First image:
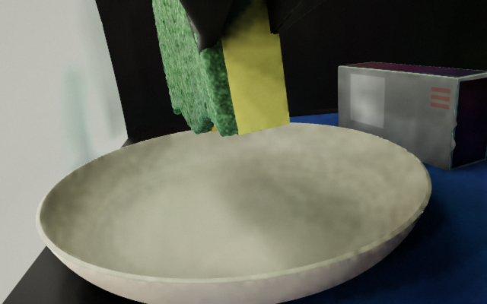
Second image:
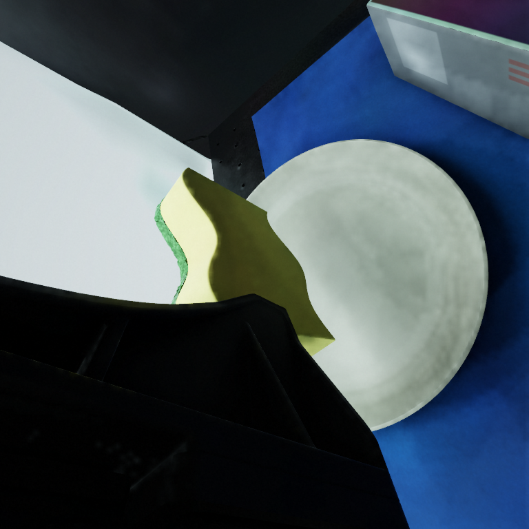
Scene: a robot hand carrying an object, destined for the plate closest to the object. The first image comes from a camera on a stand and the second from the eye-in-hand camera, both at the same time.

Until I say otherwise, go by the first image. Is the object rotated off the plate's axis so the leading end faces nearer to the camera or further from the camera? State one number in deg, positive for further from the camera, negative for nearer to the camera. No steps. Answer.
-4

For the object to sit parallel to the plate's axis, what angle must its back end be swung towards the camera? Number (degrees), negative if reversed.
4

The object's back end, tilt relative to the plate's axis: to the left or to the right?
Left

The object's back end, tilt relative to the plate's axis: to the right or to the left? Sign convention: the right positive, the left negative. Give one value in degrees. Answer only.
-5

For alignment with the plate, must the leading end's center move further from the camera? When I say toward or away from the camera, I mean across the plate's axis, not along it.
Yes

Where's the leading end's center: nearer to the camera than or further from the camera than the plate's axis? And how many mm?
9 mm nearer
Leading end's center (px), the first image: [222, 129]
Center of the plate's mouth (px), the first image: [232, 169]
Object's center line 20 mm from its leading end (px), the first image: [214, 90]
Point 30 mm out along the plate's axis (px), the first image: [227, 116]
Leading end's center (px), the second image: [285, 279]
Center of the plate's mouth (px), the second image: [307, 272]
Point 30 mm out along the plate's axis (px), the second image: [283, 262]
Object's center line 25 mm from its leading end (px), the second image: [256, 269]
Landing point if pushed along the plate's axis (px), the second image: [306, 287]
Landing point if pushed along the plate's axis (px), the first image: [226, 176]
